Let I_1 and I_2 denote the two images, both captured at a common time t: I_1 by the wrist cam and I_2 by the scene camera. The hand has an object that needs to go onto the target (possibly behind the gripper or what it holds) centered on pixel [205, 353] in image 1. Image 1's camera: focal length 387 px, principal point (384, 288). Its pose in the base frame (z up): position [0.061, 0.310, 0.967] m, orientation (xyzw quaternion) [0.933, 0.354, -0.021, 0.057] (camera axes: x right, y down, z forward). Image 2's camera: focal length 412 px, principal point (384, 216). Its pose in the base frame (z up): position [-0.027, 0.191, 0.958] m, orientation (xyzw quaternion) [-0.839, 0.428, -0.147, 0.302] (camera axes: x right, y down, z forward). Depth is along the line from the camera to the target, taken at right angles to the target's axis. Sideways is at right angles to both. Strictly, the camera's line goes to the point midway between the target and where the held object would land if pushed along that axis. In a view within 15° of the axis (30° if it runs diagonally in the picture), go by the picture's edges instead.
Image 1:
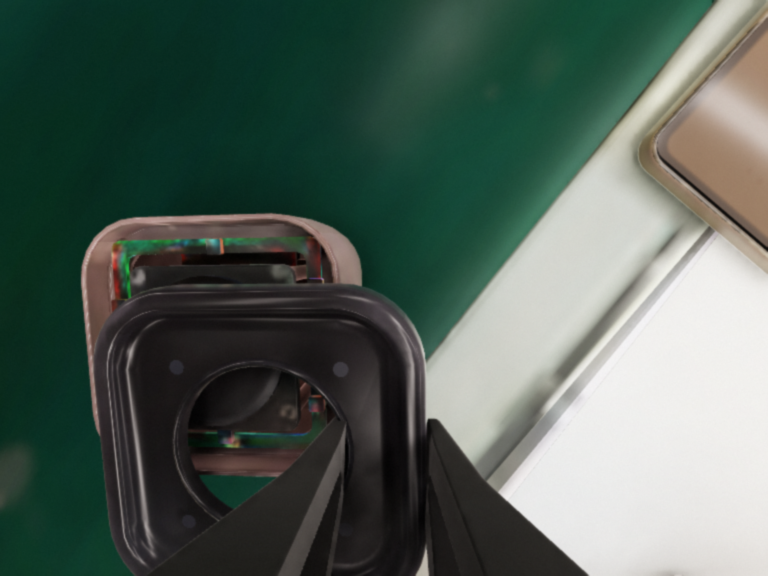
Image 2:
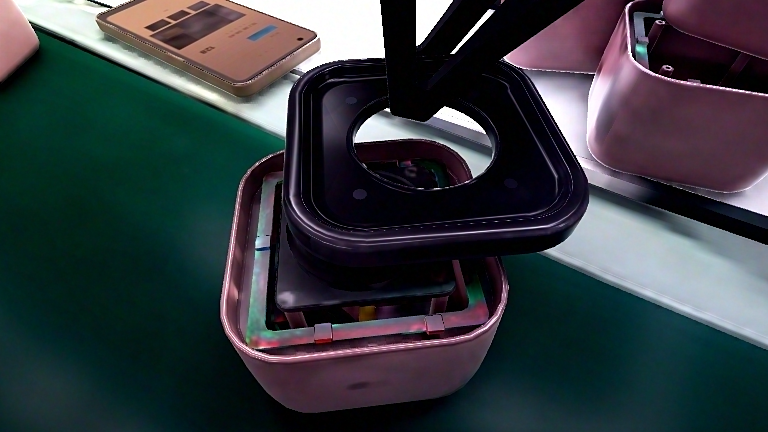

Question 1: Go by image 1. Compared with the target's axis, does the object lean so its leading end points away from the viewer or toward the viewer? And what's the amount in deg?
1° toward
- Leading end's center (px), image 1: (267, 440)
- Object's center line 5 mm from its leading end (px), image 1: (260, 449)
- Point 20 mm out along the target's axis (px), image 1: (163, 373)
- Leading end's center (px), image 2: (422, 148)
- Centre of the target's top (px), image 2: (360, 218)
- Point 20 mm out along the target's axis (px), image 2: (355, 173)
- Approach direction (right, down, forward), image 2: [0.01, 0.63, 0.77]
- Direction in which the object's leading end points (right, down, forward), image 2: [-0.01, 0.62, 0.78]
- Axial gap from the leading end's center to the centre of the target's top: 7.9 mm
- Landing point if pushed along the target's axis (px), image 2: (421, 165)
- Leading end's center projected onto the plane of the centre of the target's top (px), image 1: (277, 427)
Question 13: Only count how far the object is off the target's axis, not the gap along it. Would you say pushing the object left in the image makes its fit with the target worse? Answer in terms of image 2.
No
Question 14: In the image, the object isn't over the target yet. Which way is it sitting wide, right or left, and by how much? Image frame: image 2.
Right, 20.3 mm
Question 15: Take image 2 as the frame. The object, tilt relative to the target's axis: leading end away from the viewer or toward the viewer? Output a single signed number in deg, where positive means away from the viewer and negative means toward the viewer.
1
